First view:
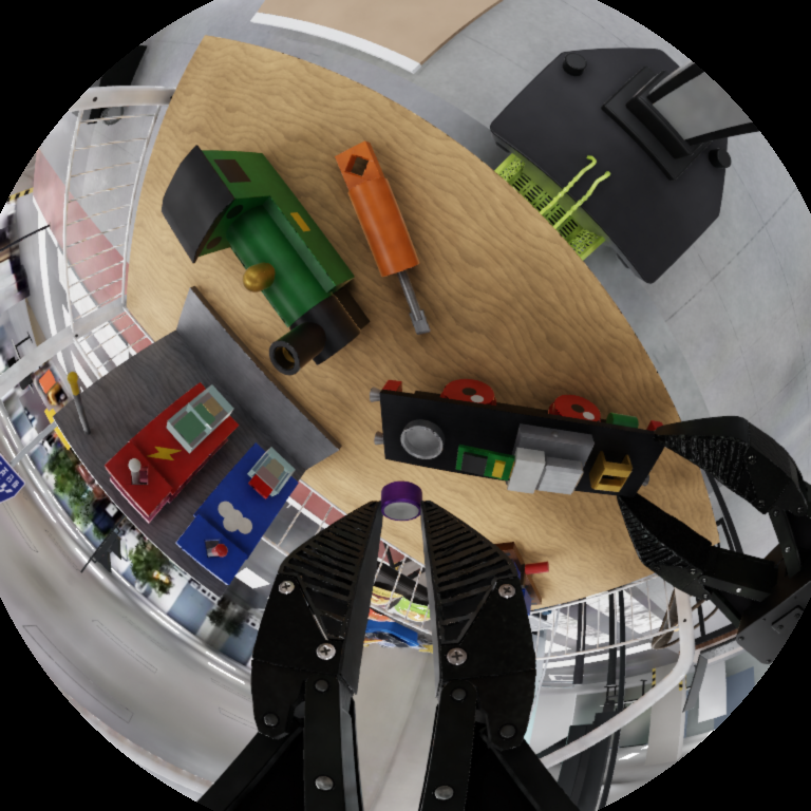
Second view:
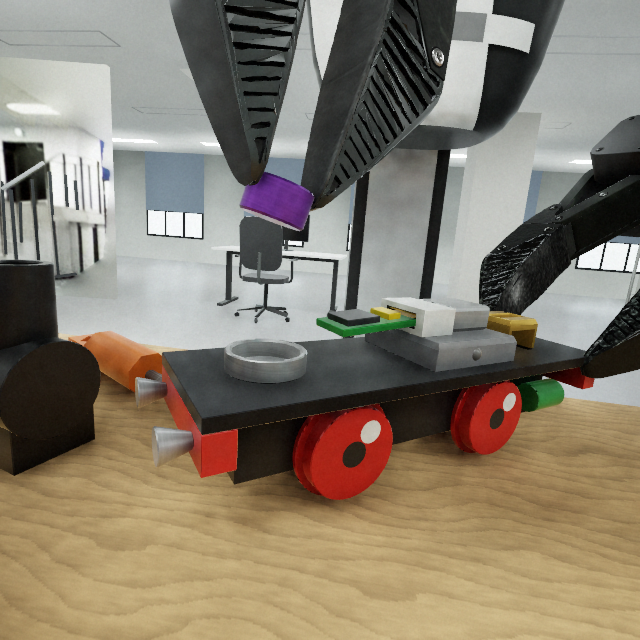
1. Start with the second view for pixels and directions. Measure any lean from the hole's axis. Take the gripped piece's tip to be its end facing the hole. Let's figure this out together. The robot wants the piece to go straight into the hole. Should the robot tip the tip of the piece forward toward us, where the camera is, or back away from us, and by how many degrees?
Back away from us, 3 degrees.
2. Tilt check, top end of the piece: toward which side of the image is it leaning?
Right
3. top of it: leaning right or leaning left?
right
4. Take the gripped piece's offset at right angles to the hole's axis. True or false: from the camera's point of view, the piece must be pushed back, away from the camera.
False
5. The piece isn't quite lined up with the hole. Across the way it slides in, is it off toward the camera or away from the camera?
away
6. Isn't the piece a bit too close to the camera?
No
